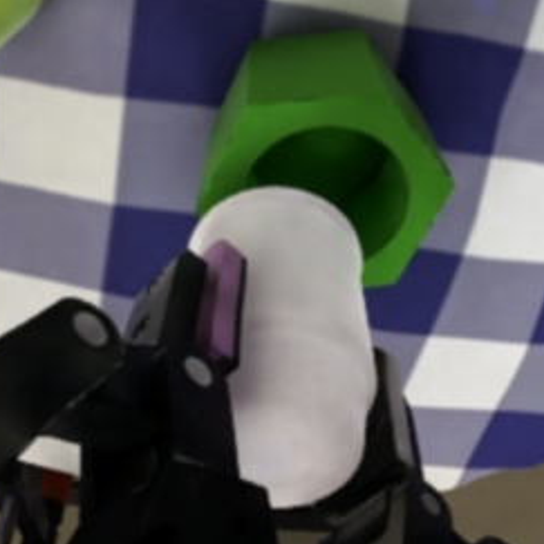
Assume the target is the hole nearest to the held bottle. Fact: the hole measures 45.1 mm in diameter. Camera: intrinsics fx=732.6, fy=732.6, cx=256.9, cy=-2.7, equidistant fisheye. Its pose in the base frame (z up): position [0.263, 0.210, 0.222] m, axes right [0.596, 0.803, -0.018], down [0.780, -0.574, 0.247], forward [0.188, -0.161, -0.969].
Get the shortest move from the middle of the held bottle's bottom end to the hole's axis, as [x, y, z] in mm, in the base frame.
[0.5, 16.8, 0.0]
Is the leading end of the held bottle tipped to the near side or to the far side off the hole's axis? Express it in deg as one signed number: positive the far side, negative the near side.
4
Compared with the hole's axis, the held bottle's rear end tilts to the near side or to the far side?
Near side
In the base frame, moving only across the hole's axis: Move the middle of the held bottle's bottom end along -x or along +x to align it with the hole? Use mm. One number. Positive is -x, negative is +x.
-0.5
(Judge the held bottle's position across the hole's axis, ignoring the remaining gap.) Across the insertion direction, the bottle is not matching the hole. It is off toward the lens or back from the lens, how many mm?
Back from the lens, 8.5 mm.
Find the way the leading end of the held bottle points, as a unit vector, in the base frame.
[0.06, -0.05, -1.00]
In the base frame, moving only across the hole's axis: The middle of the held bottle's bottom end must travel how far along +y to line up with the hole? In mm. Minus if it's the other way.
16.8
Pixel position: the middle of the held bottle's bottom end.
[274, 263]
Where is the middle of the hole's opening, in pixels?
[326, 202]
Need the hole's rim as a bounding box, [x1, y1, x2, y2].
[241, 126, 409, 270]
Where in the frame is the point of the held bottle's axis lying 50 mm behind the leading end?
[275, 391]
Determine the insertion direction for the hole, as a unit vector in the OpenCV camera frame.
[0.02, -0.25, 0.97]
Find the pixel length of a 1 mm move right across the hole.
3.8
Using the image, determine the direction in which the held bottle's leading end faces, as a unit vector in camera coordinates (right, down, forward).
[0.01, -0.18, 0.98]
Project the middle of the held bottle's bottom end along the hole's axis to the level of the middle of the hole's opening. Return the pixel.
[274, 232]
